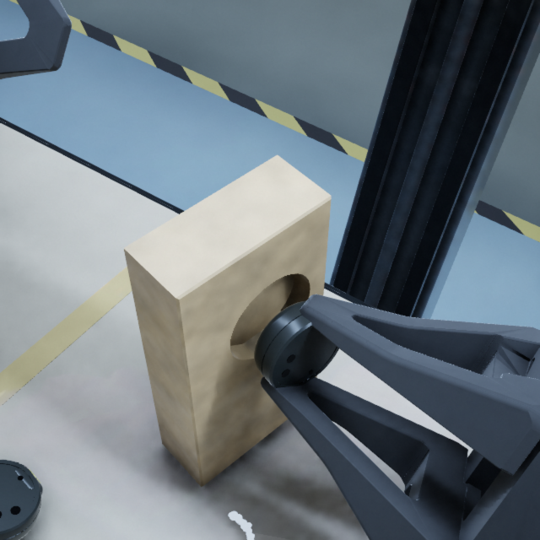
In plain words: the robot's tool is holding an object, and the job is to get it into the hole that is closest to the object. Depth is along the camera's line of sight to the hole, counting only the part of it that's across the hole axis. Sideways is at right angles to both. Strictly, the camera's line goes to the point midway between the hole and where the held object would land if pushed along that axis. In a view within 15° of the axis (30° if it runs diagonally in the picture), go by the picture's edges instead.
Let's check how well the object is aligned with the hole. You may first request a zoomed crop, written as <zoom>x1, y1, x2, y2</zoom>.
<zoom>180, 220, 340, 380</zoom>
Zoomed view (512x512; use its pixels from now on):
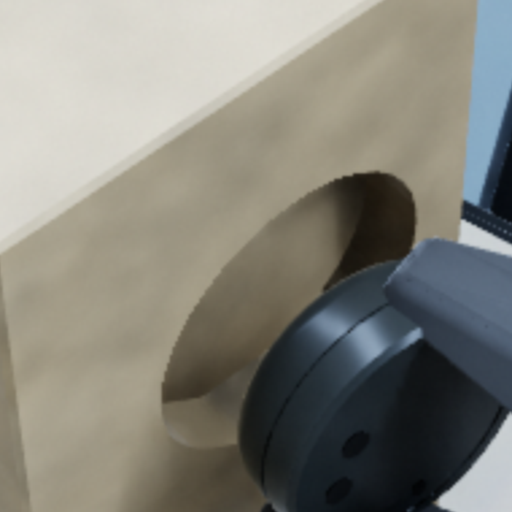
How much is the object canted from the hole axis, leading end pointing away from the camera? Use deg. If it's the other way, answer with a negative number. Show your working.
Leading end at [334, 354]
10 mm back along its center line: [395, 417]
If it were straight, that would be at [402, 415]
The difference has a component of 3.6 px closer to the camera
At about 4.03 px/mm, that's 3.6 / 4.03 = 0.9 mm
Its rear end leans asin(0.9 / 10) = 5° that way, so its leading end points farther from the camera
Answer: 5
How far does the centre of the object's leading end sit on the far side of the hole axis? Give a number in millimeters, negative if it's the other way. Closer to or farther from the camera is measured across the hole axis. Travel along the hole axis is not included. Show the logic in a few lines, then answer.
Leading end at [334, 354], hole at [292, 314]
Gap along the axis ≈ 6.3 mm
Pushed straight in, it lands at [292, 316]
Its miss has a component of 1.9 px farther from the camera
Scale that way ≈ 4.38 px/mm
Offset = 1.9 / 4.38 = 0.4 mm
Answer: 0.4
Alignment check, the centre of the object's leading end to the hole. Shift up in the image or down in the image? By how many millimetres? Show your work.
Leading end at [334, 354], hole at [292, 314]
Gap along the axis ≈ 6.3 mm
Pushed straight in, it lands at [292, 316]
Its miss has a component of 0.8 px down in the image
Scale that way ≈ 9.84 px/mm
Offset = 0.8 / 9.84 = 0.1 mm
Answer: Up, 0.1 mm
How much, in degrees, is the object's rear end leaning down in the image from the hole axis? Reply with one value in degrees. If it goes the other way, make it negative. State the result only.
3
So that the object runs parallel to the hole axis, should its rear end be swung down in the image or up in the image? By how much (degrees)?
Up, 3°
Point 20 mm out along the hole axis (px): [427, 436]
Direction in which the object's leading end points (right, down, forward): [-0.59, -0.58, 0.56]
